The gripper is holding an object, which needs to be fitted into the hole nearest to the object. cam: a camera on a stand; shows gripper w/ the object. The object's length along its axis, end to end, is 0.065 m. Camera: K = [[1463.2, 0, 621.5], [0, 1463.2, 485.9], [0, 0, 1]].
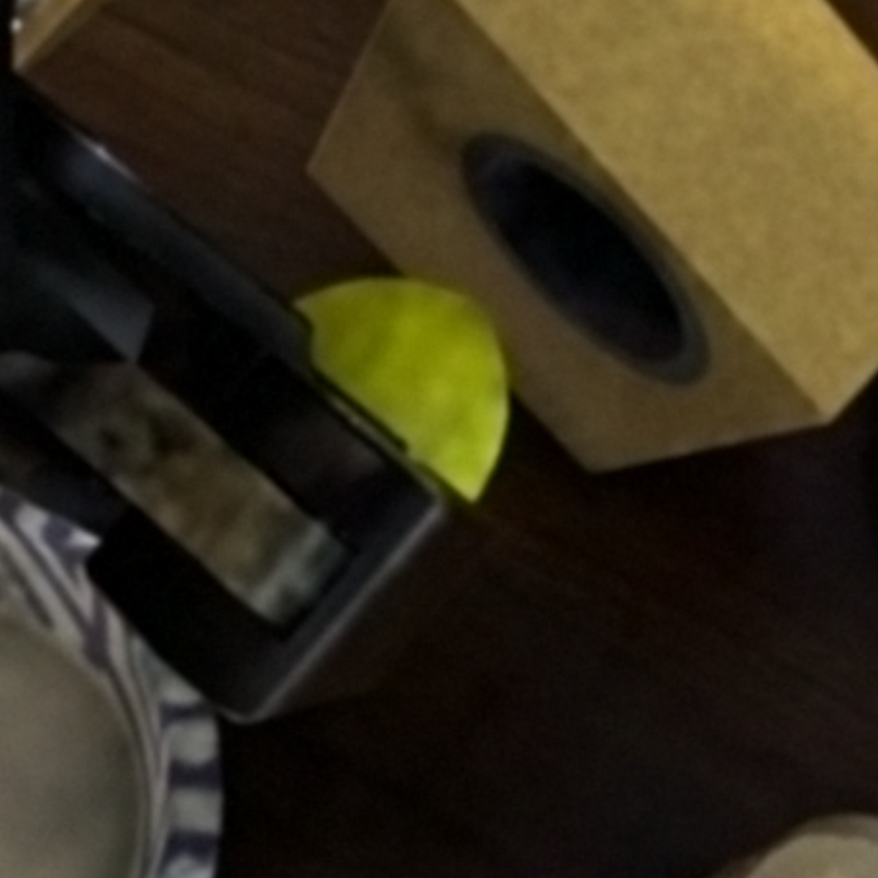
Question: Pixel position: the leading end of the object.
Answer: [478, 307]
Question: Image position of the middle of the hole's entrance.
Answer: [581, 264]
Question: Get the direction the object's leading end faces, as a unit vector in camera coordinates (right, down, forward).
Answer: [0.66, -0.71, 0.26]
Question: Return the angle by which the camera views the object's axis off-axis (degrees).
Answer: 74
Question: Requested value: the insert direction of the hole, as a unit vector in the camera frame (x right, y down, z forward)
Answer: [0.66, -0.69, 0.28]
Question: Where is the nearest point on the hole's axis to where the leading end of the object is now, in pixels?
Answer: [501, 342]
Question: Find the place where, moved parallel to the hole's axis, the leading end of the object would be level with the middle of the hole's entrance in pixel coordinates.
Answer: [560, 228]
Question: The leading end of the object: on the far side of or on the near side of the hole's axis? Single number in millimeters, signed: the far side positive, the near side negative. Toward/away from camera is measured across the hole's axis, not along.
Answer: -4.5
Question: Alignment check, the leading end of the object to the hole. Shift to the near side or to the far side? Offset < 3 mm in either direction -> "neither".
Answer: Far side
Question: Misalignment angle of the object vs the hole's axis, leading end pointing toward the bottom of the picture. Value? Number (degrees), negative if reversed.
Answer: -1
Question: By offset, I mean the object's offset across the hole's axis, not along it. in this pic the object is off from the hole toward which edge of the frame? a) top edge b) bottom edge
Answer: a
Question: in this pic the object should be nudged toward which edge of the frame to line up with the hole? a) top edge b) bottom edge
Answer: b
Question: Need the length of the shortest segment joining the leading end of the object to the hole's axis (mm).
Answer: 8.4
